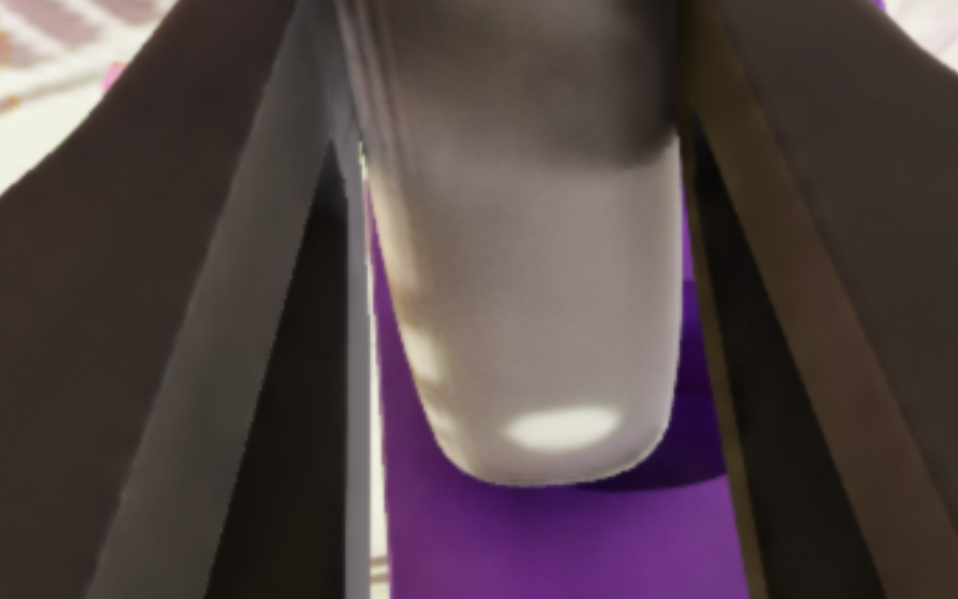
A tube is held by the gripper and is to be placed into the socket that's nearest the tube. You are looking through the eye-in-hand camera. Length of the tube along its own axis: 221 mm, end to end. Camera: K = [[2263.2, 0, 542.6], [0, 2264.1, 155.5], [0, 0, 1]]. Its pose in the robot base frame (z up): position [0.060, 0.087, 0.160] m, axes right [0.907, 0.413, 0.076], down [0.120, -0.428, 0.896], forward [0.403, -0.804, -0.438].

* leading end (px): (550, 393)
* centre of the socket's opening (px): (639, 383)
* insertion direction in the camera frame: [0.05, 0.44, 0.90]
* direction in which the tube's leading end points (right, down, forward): [0.04, 0.45, 0.89]
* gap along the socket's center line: 3.2 mm
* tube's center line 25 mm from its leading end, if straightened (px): (534, 266)
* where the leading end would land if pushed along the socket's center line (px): (552, 407)

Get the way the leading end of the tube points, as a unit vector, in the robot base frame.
[0.45, -0.89, 0.02]

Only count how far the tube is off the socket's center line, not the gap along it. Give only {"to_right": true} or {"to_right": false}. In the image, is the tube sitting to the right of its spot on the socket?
{"to_right": false}

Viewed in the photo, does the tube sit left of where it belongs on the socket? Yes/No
Yes

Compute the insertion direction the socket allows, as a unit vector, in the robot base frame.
[0.46, -0.89, 0.00]

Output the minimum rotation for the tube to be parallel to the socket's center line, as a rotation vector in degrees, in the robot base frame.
[1, 0, 0]

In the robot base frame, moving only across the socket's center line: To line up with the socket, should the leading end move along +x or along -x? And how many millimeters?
6.2 mm +x

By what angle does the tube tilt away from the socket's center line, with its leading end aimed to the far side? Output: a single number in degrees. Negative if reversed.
-0.9

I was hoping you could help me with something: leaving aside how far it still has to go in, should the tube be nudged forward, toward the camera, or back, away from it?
back

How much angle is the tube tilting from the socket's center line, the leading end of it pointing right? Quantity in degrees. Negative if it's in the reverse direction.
-0.2
